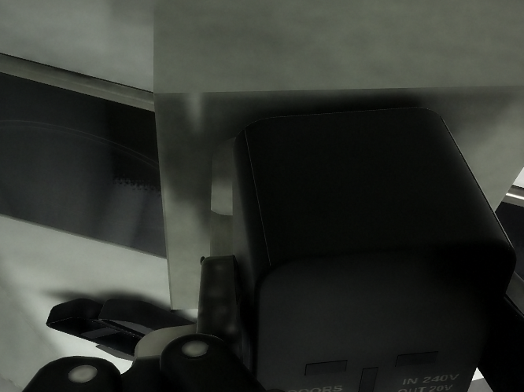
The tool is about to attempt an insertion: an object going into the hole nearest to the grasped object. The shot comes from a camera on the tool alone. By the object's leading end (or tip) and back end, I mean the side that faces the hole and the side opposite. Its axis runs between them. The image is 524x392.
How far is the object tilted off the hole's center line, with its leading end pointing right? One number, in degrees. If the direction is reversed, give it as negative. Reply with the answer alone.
-5
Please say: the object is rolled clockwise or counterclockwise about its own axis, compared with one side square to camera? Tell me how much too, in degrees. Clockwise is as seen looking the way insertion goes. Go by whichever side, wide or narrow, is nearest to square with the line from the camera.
Clockwise, 16 degrees
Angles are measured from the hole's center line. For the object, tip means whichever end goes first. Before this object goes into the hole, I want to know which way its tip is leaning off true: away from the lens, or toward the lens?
Away from the lens
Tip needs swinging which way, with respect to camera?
Toward the camera.
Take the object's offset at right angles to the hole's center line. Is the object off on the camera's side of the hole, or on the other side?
the camera's side
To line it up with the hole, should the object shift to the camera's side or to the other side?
the other side
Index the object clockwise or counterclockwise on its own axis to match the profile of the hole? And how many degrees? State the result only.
Clockwise, 1 degree
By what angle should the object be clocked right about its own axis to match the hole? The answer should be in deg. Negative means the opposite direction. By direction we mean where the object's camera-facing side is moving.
1
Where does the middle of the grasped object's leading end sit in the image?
[328, 232]
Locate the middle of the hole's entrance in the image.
[299, 217]
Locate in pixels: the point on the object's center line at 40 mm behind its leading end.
[368, 372]
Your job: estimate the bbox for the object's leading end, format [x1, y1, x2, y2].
[231, 102, 451, 332]
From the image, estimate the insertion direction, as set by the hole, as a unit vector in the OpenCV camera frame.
[-0.05, -0.82, 0.57]
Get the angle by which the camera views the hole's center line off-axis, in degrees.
60 degrees
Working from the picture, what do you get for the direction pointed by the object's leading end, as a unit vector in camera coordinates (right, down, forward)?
[-0.10, -0.65, 0.75]
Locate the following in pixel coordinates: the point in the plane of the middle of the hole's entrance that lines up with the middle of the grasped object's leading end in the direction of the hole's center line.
[321, 187]
